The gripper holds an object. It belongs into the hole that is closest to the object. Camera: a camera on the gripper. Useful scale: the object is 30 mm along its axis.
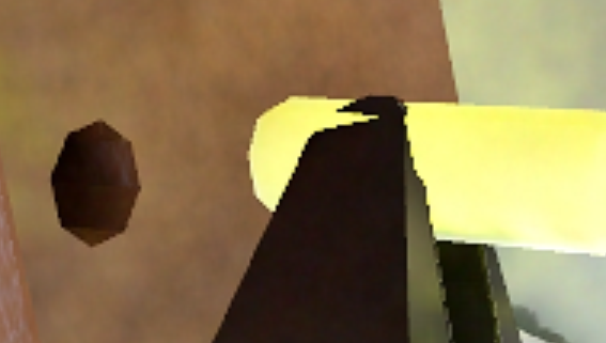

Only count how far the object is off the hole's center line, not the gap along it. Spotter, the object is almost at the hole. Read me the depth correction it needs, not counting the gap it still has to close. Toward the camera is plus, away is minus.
+0.6 mm
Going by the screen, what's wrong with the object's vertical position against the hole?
It's high
